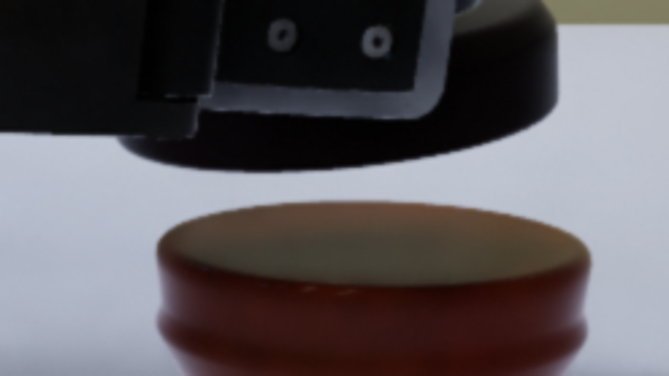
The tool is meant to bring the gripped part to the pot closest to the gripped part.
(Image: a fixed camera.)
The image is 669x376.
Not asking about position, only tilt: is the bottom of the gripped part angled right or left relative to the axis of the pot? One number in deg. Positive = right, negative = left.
5.9
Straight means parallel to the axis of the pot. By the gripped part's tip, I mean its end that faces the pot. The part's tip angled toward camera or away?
away
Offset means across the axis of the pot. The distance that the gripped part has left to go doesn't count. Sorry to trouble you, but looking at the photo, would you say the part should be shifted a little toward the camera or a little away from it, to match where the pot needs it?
away
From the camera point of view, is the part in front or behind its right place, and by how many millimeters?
In front, 4 mm
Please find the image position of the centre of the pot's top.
[373, 240]
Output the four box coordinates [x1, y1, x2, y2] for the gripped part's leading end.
[117, 72, 559, 175]
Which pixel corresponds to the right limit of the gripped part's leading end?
[559, 103]
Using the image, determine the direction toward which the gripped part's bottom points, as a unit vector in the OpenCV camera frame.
[0.09, 0.98, 0.16]
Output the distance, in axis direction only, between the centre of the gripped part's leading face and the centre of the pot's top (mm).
19 mm
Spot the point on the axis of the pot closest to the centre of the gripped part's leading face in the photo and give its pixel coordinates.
[376, 117]
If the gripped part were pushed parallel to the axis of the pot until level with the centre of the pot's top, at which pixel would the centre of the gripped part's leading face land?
[335, 245]
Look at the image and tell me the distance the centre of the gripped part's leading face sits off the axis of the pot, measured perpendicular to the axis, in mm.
7 mm
